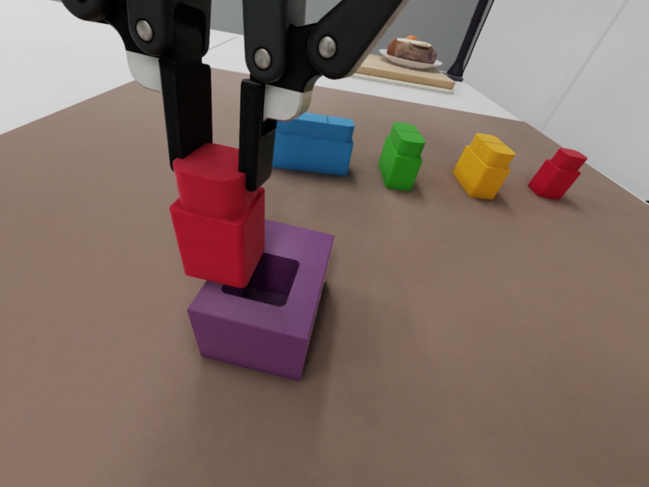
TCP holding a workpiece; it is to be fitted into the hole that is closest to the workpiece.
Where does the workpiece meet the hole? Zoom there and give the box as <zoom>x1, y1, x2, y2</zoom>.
<zoom>110, 110, 340, 340</zoom>
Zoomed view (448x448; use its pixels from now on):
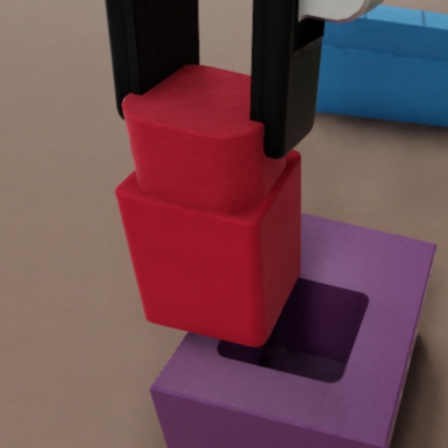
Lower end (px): (228, 292)
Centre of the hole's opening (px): (298, 322)
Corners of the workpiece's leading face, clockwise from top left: (199, 242), (303, 267), (262, 350), (140, 321)
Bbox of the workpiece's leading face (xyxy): [140, 242, 303, 350]
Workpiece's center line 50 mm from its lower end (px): (210, 121)
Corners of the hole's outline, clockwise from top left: (263, 269), (371, 294), (339, 385), (212, 354)
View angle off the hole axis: 41°
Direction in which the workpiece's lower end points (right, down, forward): [-0.16, 0.73, 0.66]
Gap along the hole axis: 1.7 mm
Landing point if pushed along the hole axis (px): (229, 297)

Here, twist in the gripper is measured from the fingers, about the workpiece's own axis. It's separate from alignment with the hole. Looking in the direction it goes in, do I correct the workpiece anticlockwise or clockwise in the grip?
clockwise

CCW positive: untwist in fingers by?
-2°

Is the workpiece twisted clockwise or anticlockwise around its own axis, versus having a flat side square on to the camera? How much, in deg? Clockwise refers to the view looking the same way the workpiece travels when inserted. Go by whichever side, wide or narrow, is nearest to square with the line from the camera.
Clockwise, 28°

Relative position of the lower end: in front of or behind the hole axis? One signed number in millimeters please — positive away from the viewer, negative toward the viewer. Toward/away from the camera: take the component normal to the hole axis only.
+11.0

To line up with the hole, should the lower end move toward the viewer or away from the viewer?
Toward

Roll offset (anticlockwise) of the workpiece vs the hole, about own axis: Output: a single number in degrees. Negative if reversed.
+1
